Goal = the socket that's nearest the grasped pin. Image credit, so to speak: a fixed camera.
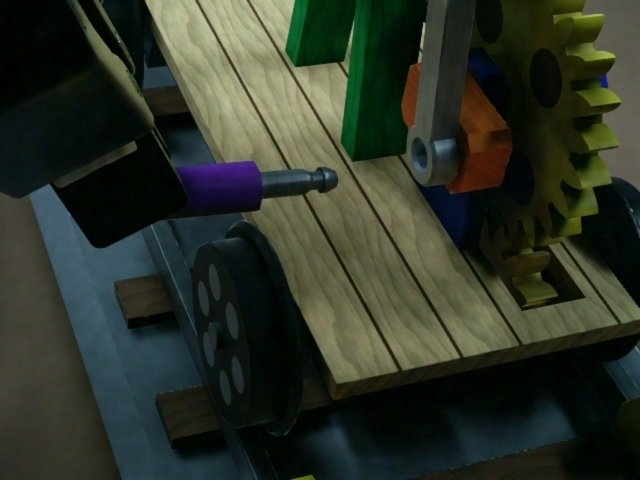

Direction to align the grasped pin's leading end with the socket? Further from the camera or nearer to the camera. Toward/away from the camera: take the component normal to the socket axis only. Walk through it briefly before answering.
Leading end at (334, 178), socket at (419, 155)
Gap along the axis ≈ 20.9 mm
Pushed straight in, it lands at (416, 165)
Its miss has a component of 4.1 px further from the camera
Scale that way ≈ 1.81 px/mm
Offset = 4.1 / 1.81 = 2.3 mm
Answer: nearer
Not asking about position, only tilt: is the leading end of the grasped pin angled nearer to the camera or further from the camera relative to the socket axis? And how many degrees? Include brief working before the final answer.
Leading end at (334, 178)
30 mm back along its center line: (209, 190)
If it were straight, that would be at (208, 200)
The difference has a component of 2.4 px nearer to the camera
At about 1.21 px/mm, that's 2.4 / 1.21 = 2.0 mm
Its tail end leans asin(2.0 / 30) = 4° that way, so its leading end points further from the camera
Answer: further, 4°
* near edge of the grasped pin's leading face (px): (339, 178)
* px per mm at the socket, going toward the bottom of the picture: 4.3
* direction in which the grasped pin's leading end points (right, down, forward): [0.91, -0.10, 0.40]
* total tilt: 5°
